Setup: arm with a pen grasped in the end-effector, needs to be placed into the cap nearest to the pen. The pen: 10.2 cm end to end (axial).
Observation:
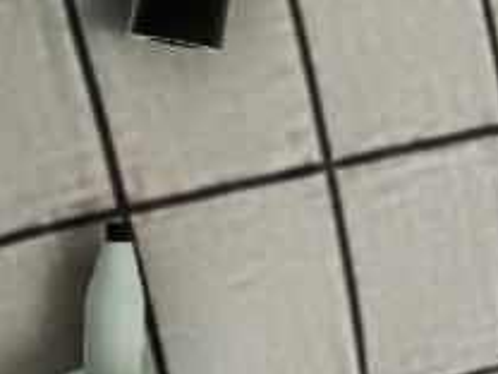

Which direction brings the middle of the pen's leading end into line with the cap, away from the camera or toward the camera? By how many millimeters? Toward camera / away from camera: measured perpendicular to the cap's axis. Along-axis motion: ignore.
Can't tell exactly from this view: probably between 19.0 mm toward and 7.0 mm away. I'd look again from closer, or from another side.
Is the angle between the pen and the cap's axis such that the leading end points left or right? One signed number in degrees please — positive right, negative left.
-8
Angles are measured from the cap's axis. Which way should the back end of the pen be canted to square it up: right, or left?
It should be canted left.
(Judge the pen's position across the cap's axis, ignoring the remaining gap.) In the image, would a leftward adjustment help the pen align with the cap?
No
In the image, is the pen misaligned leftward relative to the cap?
Yes
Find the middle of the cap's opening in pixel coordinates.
[175, 43]
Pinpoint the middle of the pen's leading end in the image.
[118, 222]
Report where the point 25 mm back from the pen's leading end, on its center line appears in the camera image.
[112, 366]
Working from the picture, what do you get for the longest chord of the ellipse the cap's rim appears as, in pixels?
63 px
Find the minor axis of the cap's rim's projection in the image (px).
4 px
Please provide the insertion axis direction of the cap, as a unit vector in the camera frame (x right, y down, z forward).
[0.17, -0.96, -0.23]
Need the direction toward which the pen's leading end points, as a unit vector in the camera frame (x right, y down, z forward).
[0.04, -0.99, -0.16]
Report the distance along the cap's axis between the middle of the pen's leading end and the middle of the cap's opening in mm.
31.0 mm
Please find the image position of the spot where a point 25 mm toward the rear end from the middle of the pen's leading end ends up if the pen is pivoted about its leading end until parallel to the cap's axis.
[93, 361]
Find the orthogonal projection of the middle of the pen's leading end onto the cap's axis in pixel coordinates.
[142, 228]
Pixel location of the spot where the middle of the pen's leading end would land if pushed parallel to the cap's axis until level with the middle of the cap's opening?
[150, 40]
